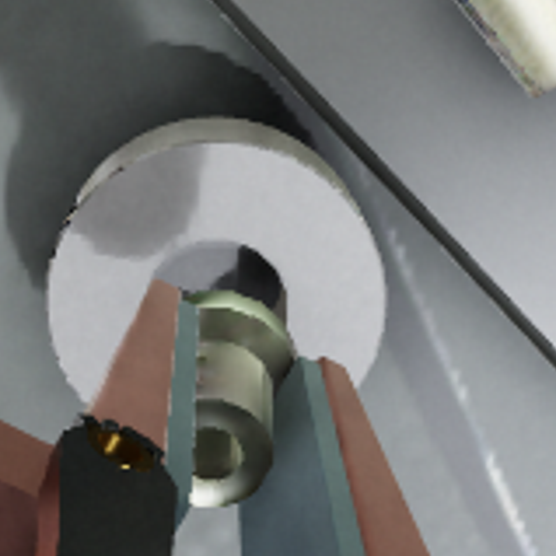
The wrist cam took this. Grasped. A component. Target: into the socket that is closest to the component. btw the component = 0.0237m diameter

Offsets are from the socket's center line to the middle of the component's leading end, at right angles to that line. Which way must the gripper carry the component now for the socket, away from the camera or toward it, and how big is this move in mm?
Away from the camera, 2 mm.
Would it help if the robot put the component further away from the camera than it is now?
Yes
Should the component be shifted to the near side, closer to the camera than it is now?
No
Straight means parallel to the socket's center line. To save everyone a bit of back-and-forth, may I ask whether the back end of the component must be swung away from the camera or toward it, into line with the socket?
Toward
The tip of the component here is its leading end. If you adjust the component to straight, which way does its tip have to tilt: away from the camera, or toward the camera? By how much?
Away from the camera, 3 degrees
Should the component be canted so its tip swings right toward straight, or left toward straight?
Left
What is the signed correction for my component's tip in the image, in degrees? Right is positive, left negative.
-3°
